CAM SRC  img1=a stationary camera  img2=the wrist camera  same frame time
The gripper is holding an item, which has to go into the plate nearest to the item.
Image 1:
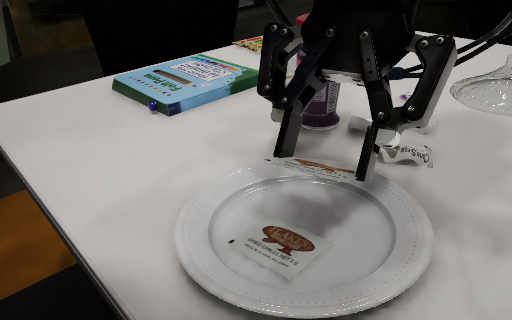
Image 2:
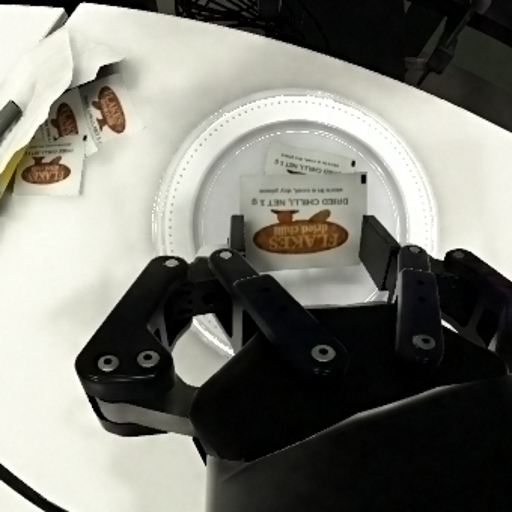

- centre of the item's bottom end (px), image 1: (317, 169)
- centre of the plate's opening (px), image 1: (300, 217)
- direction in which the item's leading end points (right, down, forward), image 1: [-0.13, 0.97, 0.19]
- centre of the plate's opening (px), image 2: (307, 221)
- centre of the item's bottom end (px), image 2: (304, 222)
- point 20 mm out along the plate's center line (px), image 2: (314, 215)
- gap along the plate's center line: 40 mm
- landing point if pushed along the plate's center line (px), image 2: (291, 234)
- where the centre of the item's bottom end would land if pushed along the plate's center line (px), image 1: (316, 215)

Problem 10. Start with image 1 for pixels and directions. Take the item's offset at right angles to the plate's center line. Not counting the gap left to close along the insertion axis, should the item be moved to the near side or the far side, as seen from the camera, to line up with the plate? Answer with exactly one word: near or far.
near

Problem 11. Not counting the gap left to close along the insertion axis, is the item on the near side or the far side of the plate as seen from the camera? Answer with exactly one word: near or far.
far

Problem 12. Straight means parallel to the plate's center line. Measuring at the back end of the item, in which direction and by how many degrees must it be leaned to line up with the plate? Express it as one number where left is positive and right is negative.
+8°

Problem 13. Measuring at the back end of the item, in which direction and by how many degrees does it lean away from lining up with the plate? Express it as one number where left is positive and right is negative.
-8°

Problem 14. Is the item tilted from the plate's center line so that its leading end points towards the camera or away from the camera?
towards

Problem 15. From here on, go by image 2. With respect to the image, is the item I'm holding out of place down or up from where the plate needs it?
down

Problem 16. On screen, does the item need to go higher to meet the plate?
Yes
